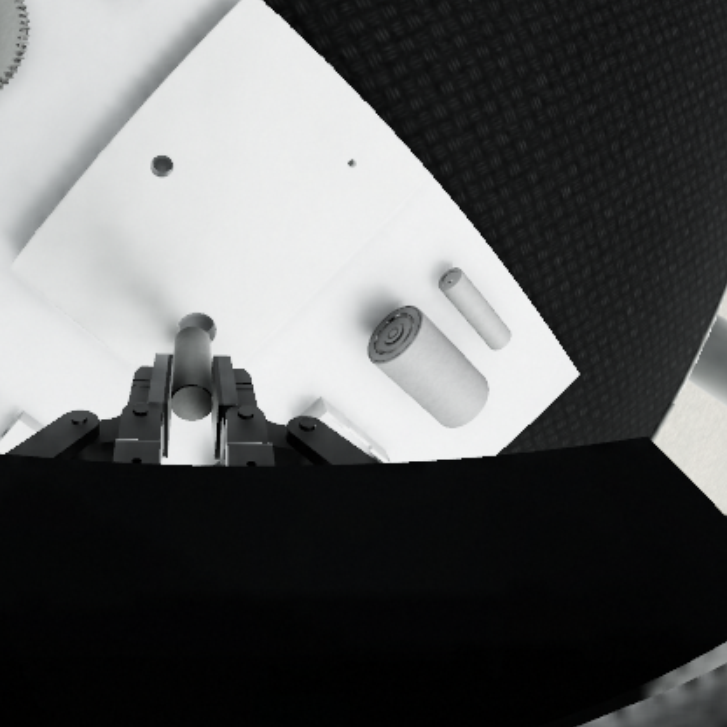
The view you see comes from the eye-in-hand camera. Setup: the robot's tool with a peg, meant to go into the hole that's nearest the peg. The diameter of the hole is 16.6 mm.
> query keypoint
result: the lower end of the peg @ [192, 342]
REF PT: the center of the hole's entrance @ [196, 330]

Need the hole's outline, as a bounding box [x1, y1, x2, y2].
[177, 312, 216, 348]

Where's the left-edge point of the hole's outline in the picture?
[177, 331]

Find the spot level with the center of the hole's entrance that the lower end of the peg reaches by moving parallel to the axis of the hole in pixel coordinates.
[192, 341]

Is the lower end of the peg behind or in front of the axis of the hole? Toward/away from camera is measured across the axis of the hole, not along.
behind

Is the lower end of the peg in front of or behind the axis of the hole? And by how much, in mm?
behind, 5.1 mm
